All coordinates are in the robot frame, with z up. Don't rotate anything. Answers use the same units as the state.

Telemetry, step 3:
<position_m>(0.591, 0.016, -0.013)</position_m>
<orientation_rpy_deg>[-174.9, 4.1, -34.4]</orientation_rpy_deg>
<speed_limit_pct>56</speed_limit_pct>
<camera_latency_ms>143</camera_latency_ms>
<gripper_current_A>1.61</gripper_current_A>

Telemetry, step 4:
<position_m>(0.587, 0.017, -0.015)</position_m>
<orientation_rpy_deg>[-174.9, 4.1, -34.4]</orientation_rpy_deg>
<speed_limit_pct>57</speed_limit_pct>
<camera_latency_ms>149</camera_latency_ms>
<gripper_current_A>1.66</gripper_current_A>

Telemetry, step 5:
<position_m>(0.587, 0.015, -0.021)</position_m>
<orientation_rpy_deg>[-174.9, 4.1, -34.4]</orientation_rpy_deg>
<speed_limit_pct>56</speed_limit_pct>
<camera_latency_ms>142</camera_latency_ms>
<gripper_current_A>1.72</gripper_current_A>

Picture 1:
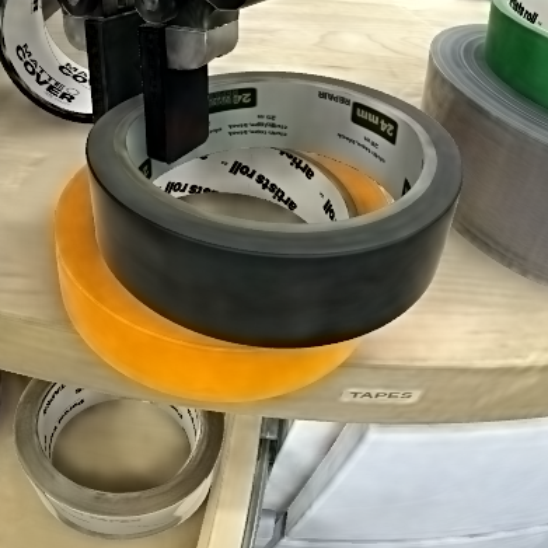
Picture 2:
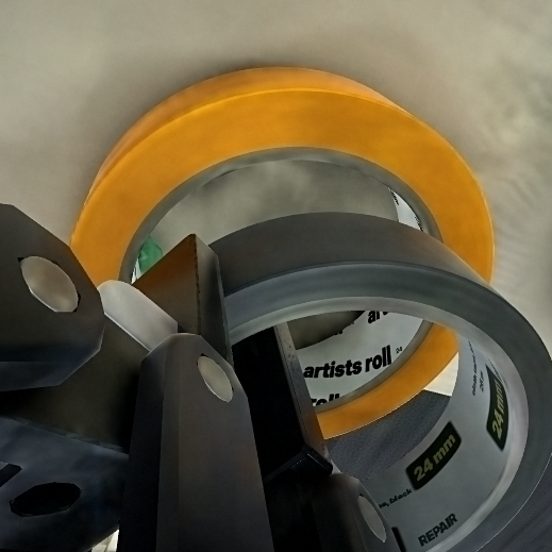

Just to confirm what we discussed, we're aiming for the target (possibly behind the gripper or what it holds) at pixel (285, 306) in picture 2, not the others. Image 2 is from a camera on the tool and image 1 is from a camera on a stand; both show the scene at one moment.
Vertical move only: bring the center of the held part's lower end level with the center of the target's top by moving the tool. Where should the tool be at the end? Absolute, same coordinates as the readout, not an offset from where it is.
(0.587, 0.015, -0.030)
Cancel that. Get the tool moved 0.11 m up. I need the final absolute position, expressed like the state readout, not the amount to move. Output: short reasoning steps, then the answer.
Now at (0.587, 0.015, -0.021)
Move by (0.000, 0.000, 0.110)
x: 0.587 + 0.000 = 0.587
y: 0.015 + 0.000 = 0.015
z: -0.021 + 0.110 = 0.089
Answer: (0.587, 0.015, 0.089)
